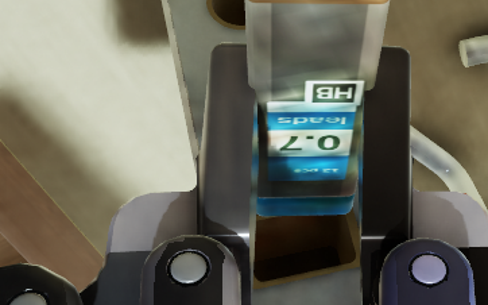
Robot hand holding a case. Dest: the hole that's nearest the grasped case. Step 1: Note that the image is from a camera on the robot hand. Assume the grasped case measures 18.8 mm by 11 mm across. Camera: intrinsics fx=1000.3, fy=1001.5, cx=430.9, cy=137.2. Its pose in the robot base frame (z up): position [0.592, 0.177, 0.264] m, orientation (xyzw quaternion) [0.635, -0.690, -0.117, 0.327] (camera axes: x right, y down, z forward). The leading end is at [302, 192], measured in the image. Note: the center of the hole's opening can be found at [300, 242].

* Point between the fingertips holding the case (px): [310, 88]
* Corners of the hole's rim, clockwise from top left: [242, 223], [342, 203], [357, 261], [256, 283]
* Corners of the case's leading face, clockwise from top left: [253, 168], [349, 166], [352, 217], [254, 219]
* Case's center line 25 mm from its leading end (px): [306, 132]
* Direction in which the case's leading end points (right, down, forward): [-0.14, 0.46, 0.88]
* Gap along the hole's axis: 21 mm
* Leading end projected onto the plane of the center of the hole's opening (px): [299, 235]
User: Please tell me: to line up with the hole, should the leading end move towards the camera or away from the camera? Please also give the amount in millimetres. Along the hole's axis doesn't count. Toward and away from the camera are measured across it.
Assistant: 2 mm towards
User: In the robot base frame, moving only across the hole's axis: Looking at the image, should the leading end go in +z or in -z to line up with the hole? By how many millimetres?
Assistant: 1 mm +z
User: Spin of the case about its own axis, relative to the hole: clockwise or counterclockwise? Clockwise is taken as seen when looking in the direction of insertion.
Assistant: Clockwise
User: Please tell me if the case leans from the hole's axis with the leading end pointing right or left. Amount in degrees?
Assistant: 0.3° right
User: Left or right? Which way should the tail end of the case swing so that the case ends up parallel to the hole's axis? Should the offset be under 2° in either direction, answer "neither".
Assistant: neither
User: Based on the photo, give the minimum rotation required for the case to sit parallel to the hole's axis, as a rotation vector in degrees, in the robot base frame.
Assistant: [0, 2, -1]
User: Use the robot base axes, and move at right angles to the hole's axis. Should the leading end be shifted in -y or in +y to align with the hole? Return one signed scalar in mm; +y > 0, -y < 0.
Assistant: 0
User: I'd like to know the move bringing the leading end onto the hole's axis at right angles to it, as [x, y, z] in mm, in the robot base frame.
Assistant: [-0.7, 0.1, 1.4]
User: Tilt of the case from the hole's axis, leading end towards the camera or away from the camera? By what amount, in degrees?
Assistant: 1.8° away
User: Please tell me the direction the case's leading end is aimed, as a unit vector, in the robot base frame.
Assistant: [-0.90, -0.01, -0.44]
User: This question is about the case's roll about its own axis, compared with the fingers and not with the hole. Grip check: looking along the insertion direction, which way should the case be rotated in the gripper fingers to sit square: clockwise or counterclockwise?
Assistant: Clockwise
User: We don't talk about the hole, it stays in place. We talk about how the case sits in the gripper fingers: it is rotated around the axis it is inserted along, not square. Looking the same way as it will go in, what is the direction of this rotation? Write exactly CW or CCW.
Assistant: CCW
